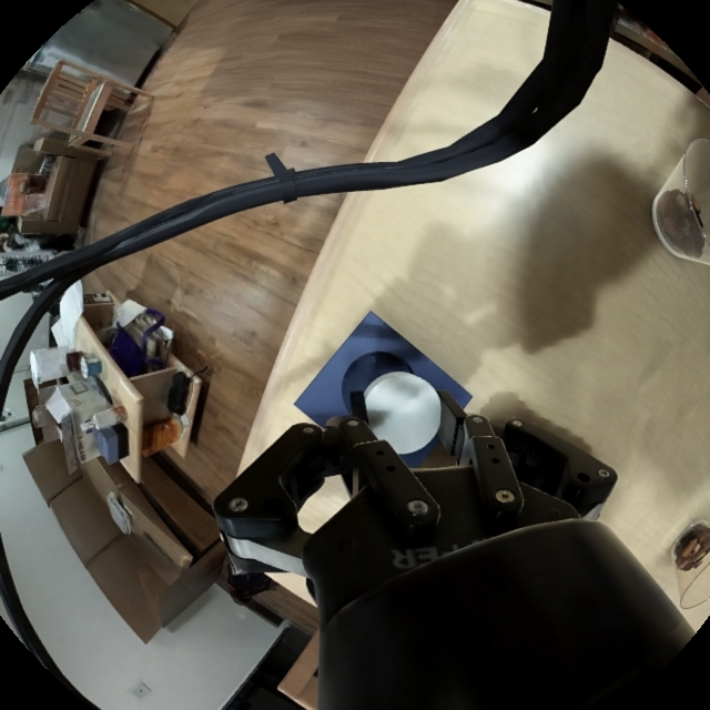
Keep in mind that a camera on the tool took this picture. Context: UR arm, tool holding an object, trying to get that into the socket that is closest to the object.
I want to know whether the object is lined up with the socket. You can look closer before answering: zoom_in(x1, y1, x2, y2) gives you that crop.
zoom_in(290, 260, 520, 490)
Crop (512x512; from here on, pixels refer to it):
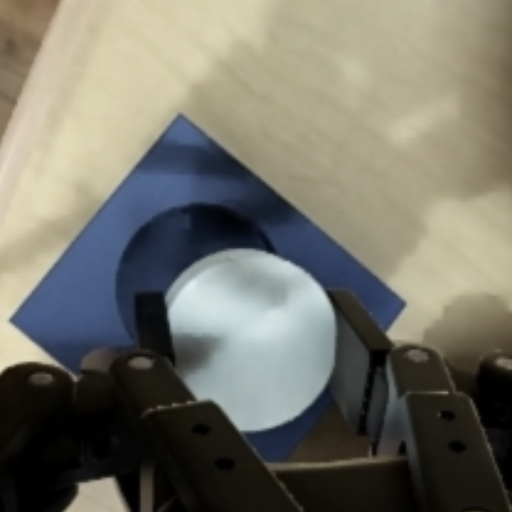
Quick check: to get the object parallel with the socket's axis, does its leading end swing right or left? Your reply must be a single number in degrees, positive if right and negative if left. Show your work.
Leading end at x=240, y=332
10 mm back along its center line: x=247, y=340
If it were straight, that would be at x=246, y=336
The difference has a component of 0.3 px right
At about 3.97 px/mm, that's 0.3 / 3.97 = 0.1 mm
Its rear end leans asin(0.1 / 10) = 1° that way, so its leading end points left
Answer: +1
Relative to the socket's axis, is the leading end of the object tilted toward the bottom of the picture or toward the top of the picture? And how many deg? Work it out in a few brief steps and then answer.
Leading end at x=240, y=332
10 mm back along its center line: x=247, y=340
If it were straight, that would be at x=246, y=336
The difference has a component of 4.1 px toward the bottom of the picture
At about 4.0 px/mm, that's 4.1 / 4.0 = 1.0 mm
Its rear end leans asin(1.0 / 10) = 6° that way, so its leading end points toward the top of the picture
Answer: 6° up
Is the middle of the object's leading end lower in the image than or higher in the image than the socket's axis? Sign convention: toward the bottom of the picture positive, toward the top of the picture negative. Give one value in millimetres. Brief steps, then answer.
Leading end at x=240, y=332, socket at x=200, y=287
Gap along the axis ≈ 4.4 mm
Pushed straight in, it lands at x=237, y=330
Its miss has a component of 43.7 px toward the bottom of the picture
Scale that way ≈ 3.73 px/mm
Offset = 43.7 / 3.73 = 11.7 mm
Answer: +11.7
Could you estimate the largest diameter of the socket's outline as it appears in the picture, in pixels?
169
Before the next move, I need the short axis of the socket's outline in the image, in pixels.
167
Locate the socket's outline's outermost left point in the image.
x=115, y=287
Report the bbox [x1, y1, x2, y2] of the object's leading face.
[156, 248, 320, 412]
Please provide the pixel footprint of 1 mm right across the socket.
3.7
